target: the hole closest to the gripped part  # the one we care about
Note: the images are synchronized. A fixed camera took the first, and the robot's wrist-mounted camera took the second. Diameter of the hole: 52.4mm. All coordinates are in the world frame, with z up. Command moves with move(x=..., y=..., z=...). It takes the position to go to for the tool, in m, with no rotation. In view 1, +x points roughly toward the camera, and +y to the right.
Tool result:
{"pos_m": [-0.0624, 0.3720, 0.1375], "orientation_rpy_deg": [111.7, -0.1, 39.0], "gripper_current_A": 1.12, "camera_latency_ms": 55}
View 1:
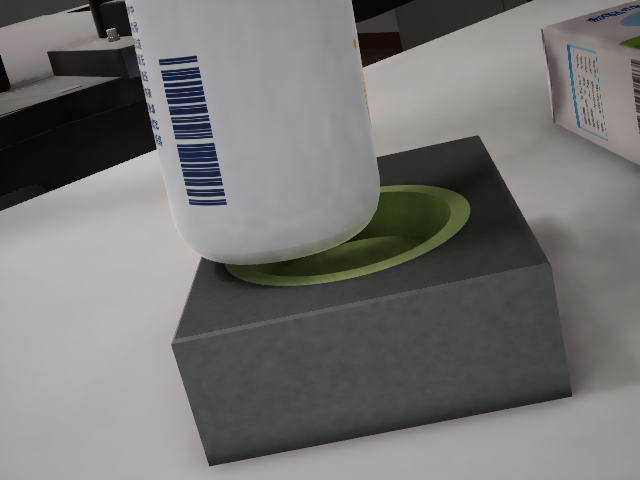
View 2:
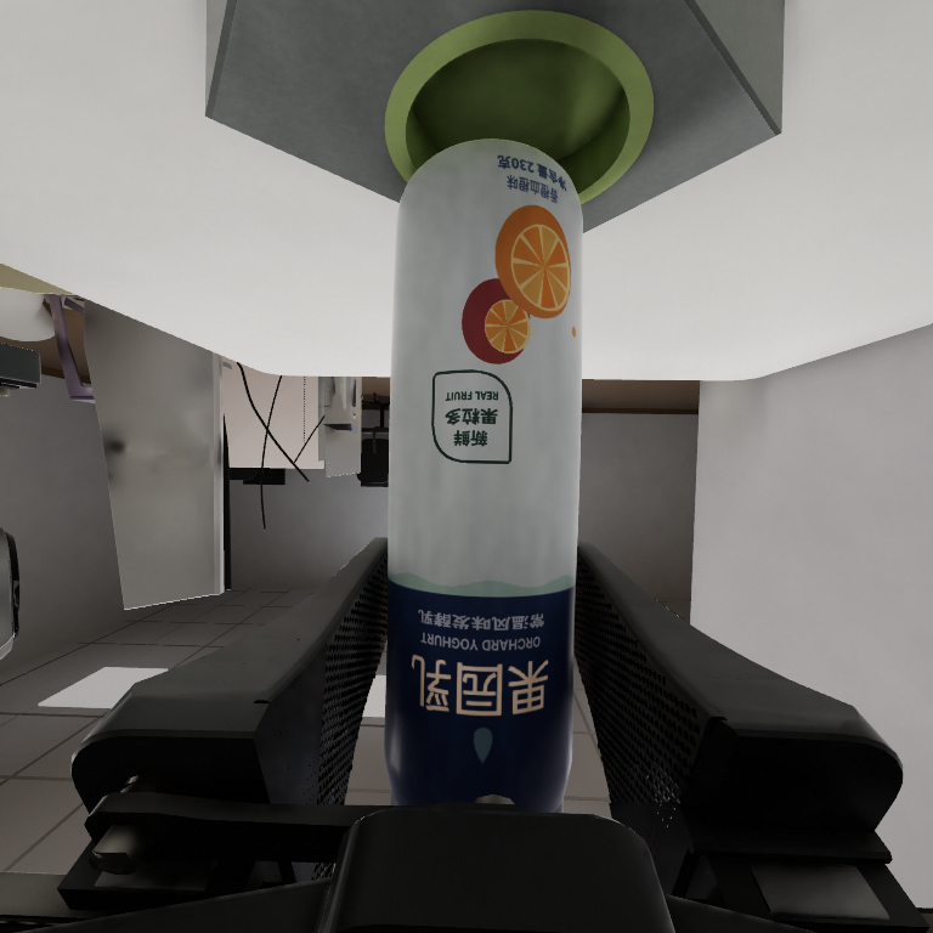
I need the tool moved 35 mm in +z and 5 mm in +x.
move(x=-0.0574, y=0.3720, z=0.1725)
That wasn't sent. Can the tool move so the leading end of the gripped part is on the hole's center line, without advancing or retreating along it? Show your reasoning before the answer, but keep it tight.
Now at [-0.0624, 0.3720, 0.1375]
Move by [-0.0048, 0.0147, 0.0000]
x: -0.0624 - 0.0048 = -0.0672
y: 0.3720 + 0.0147 = 0.3867
z: 0.1375 + 0.0000 = 0.1375
So: move(x=-0.0672, y=0.3867, z=0.1375)
